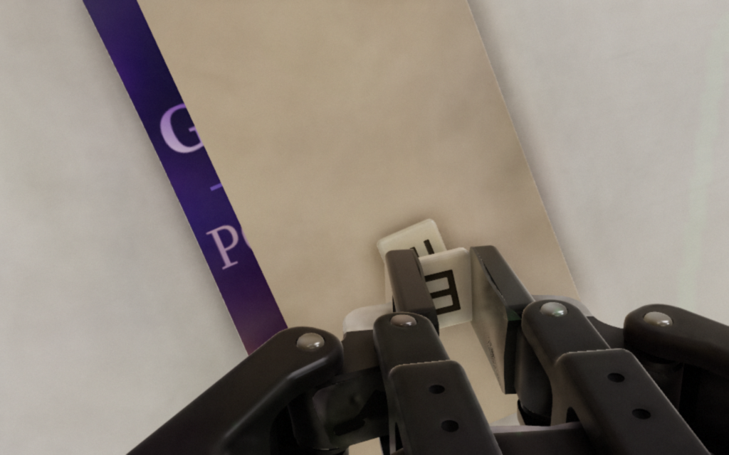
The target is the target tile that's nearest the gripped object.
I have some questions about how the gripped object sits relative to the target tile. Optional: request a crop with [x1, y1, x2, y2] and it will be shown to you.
[340, 150, 500, 310]
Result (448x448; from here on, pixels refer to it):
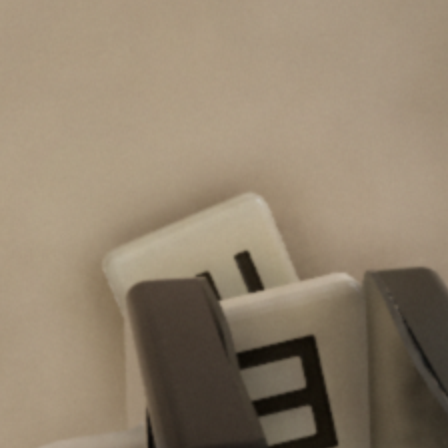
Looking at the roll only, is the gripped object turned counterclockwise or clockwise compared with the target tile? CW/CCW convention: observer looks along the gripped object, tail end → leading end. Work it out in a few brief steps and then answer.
Across its leading end, its midline runs from (178, 411) to (372, 363)
Matched to the target tile, that would run from (183, 427) to (367, 347)
So it's rolled about 10° clockwise
Final answer: clockwise
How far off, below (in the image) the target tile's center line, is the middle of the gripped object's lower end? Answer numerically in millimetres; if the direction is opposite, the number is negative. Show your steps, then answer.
Leading end at (275, 387), target tile at (215, 306)
Gap along the axis ≈ 25.3 mm
Pushed straight on, it lands at (236, 334)
Its miss has a component of 28.5 px toward the bottom of the picture
Scale that way ≈ 8.94 px/mm
Offset = 28.5 / 8.94 = 3.2 mm
Final answer: 3.2
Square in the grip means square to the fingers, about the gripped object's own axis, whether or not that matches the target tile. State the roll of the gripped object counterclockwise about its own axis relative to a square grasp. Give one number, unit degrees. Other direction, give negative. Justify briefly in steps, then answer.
Across its leading end, its midline runs from (178, 411) to (372, 363)
Square in the fingers, that would run from (175, 394) to (374, 380)
So it's rolled about 10° counterclockwise
Final answer: 10
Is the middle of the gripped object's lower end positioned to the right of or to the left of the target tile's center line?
right
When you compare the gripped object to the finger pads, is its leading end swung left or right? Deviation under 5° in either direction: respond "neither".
neither
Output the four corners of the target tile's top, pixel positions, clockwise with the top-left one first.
(99, 260), (263, 190), (329, 350), (167, 419)
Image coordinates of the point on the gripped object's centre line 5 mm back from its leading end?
(284, 399)
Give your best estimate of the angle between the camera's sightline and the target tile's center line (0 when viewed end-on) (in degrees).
13
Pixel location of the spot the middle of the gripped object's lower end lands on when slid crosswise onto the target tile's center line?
(251, 355)
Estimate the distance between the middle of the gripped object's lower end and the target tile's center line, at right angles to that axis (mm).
4.0
